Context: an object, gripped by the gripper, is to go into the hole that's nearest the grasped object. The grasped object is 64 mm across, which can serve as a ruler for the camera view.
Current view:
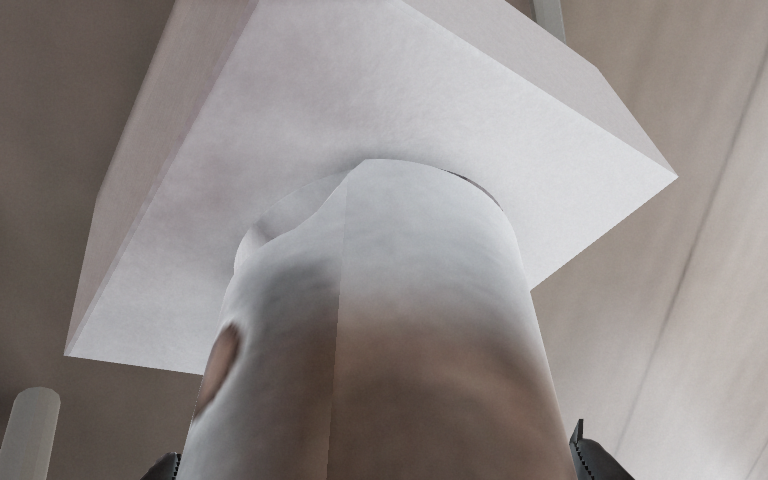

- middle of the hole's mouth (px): (375, 267)
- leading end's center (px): (378, 273)
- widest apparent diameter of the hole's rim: 277 px
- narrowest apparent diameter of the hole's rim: 169 px
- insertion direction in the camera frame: [-0.18, -0.75, 0.63]
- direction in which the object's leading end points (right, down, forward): [0.00, -0.69, 0.72]
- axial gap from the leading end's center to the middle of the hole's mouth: 7.2 mm
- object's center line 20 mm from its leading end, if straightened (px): (394, 349)
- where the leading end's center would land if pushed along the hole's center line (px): (373, 249)
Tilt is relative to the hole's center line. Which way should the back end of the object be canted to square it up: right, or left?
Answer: It should be canted right.
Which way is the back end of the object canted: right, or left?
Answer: It's canted left.
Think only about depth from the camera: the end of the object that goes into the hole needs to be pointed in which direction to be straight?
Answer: Toward the camera
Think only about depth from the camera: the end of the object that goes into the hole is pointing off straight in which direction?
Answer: Away from the camera
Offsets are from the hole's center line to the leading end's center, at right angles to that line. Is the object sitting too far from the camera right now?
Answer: No
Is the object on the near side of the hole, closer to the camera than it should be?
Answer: Yes
